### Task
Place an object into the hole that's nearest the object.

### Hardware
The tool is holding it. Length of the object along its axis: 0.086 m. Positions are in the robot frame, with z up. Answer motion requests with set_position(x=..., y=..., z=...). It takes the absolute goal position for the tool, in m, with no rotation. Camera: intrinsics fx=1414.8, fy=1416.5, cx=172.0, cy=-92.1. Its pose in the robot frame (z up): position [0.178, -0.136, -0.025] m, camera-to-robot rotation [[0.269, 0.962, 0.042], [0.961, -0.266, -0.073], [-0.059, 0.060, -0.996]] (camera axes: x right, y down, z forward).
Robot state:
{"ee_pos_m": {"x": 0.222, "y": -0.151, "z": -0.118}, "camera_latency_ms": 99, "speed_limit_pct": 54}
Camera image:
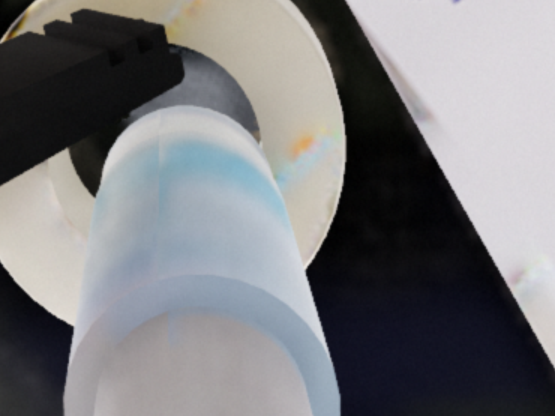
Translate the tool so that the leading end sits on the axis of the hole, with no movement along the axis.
set_position(x=0.217, y=-0.154, z=-0.118)

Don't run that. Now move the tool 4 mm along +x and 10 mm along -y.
set_position(x=0.226, y=-0.161, z=-0.118)
